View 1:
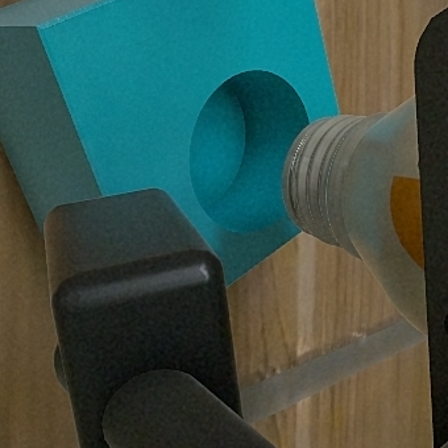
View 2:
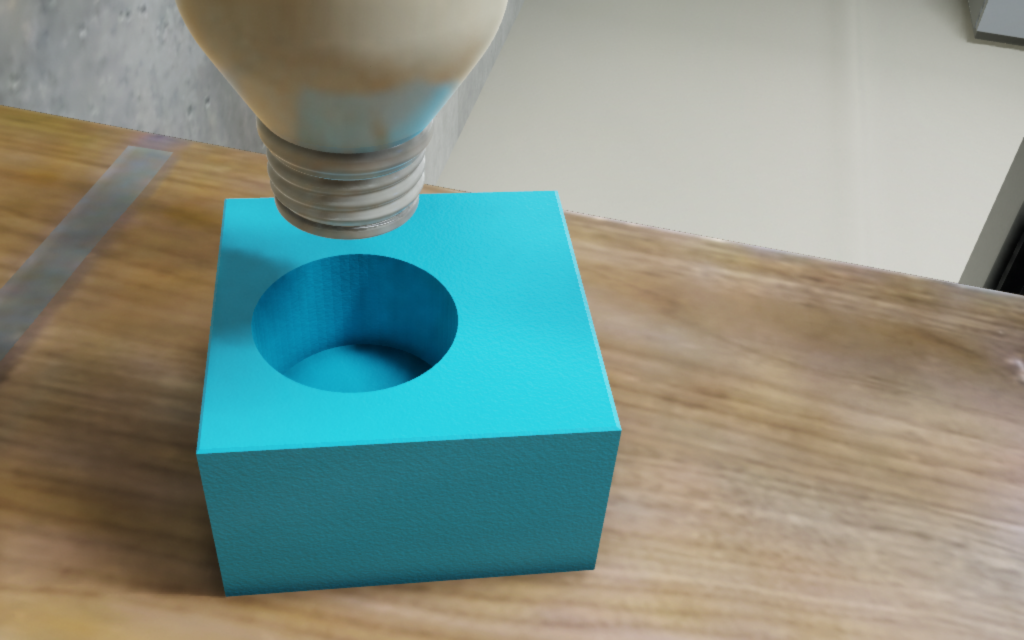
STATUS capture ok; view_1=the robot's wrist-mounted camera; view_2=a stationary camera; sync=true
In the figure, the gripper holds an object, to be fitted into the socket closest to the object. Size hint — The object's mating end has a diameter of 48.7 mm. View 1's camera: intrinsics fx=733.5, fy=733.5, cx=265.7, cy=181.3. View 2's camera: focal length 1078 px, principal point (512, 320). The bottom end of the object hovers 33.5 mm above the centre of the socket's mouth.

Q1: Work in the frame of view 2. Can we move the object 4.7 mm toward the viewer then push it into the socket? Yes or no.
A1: Yes. It's already straight, so go ahead.
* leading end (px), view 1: (324, 176)
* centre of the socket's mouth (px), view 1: (254, 152)
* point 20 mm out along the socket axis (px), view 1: (300, 160)
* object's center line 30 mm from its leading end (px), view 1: (411, 193)
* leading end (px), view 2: (347, 198)
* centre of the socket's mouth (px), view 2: (356, 318)
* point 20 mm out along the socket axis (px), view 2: (353, 256)
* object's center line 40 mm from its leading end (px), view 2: (344, 39)
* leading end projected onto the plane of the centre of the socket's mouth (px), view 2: (352, 306)
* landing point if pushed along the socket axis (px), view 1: (244, 161)
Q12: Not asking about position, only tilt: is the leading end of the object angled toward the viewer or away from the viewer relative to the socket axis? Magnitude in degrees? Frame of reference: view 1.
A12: away, 2°
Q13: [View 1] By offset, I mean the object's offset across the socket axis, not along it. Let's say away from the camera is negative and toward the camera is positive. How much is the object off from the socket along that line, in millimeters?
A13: +3.5 mm
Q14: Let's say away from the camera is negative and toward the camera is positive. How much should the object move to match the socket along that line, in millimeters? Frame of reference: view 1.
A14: -3.5 mm
